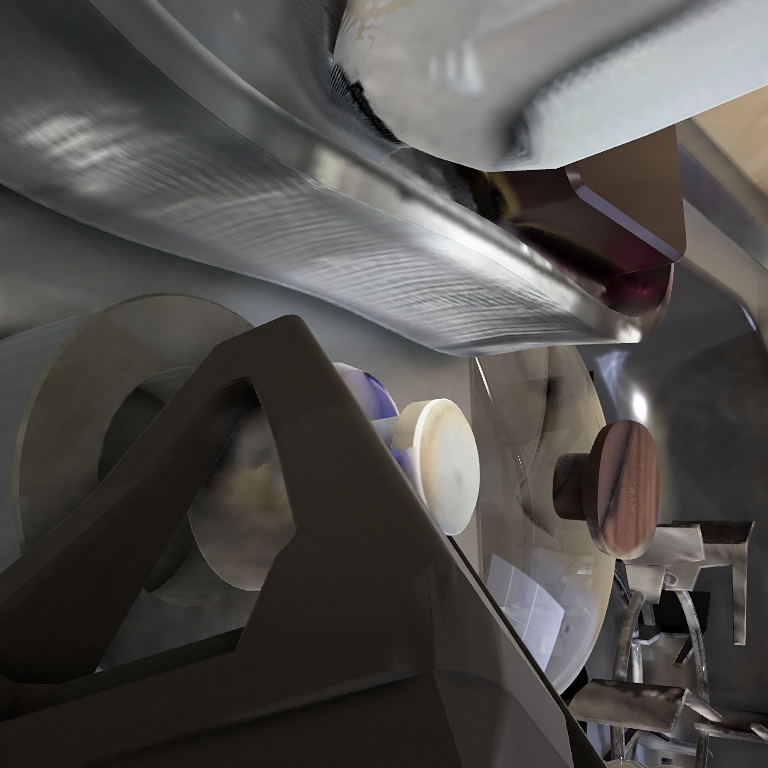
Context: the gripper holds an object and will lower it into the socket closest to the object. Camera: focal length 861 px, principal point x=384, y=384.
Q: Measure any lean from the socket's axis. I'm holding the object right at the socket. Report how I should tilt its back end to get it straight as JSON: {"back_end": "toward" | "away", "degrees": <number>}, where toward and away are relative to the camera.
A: {"back_end": "toward", "degrees": 8}
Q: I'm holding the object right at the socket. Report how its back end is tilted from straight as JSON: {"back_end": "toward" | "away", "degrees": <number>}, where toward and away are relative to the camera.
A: {"back_end": "away", "degrees": 8}
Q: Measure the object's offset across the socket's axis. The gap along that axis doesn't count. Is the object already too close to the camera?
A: No
